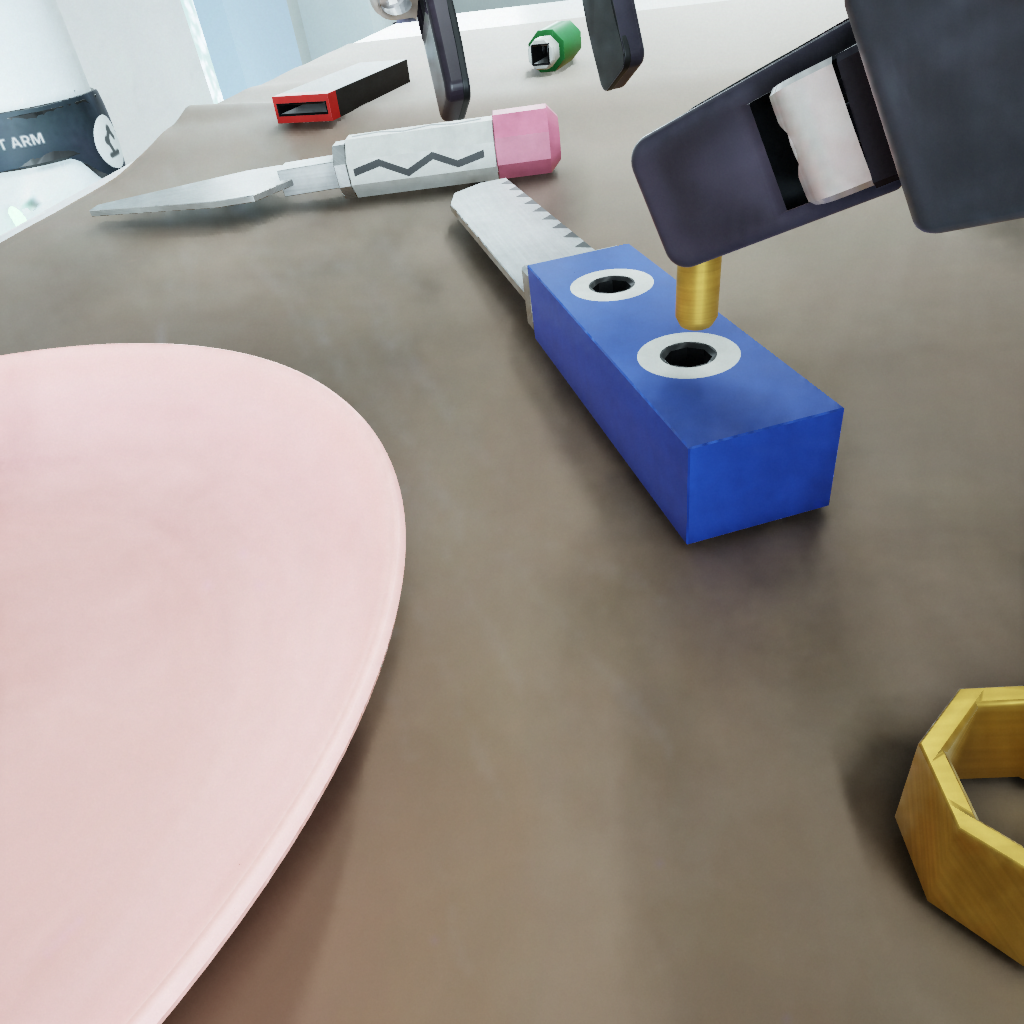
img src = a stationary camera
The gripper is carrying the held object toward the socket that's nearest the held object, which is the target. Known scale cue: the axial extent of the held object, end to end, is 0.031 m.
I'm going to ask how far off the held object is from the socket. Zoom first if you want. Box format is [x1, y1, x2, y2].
[580, 250, 790, 460]
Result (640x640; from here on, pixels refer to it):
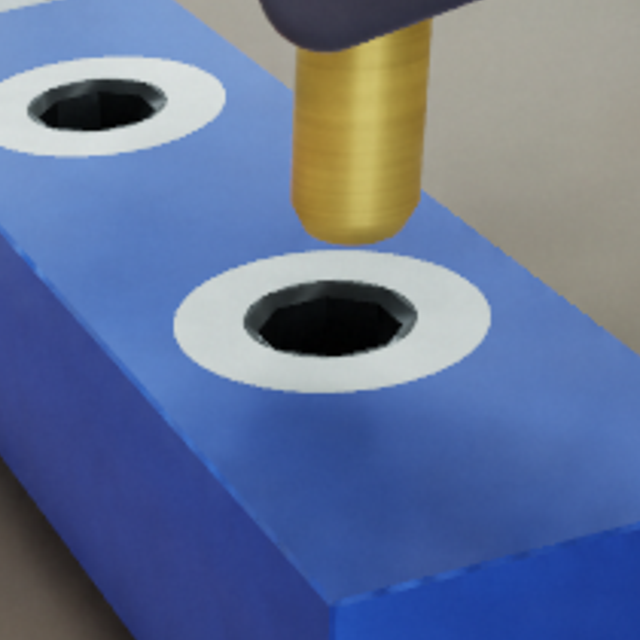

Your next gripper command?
Shift the held object 0.001 m left and 0.006 m away from the camera. Then push it straight in.
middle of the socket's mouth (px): (328, 318)
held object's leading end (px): (353, 227)
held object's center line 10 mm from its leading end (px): (361, 73)
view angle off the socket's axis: 63 degrees
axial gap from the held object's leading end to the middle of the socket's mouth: 0.009 m
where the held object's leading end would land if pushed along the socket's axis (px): (349, 360)
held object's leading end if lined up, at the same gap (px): (331, 188)
